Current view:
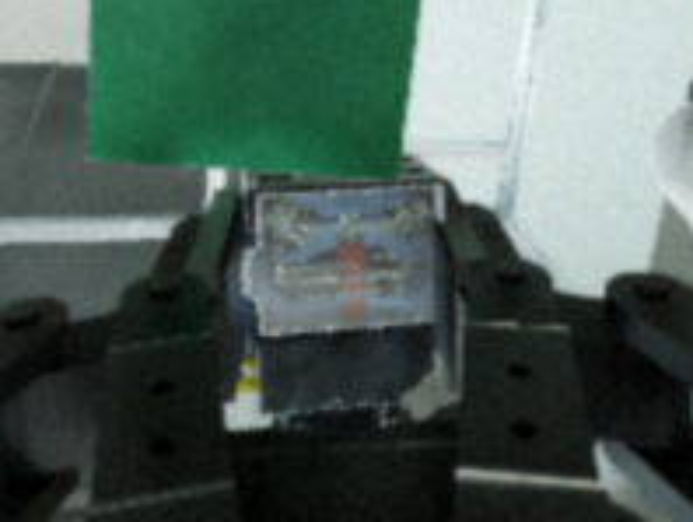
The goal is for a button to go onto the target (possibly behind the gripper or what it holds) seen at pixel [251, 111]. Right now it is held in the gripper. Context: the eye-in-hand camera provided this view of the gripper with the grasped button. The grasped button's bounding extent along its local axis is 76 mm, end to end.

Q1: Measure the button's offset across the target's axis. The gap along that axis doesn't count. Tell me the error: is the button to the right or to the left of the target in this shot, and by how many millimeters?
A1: To the right, 16.9 millimeters
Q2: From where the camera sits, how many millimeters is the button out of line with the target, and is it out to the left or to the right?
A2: 16.9 mm, to the right
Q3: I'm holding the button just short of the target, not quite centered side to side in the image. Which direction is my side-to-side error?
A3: Rightward.
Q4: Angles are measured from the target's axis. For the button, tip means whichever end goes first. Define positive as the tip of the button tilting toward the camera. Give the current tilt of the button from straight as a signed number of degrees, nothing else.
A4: -14
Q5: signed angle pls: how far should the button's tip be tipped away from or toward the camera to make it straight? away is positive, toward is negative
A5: -14°
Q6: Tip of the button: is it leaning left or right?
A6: Left.
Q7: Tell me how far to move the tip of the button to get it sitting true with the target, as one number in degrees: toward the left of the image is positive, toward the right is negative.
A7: -7°
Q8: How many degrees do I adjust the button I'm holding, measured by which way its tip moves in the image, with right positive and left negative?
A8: 7°
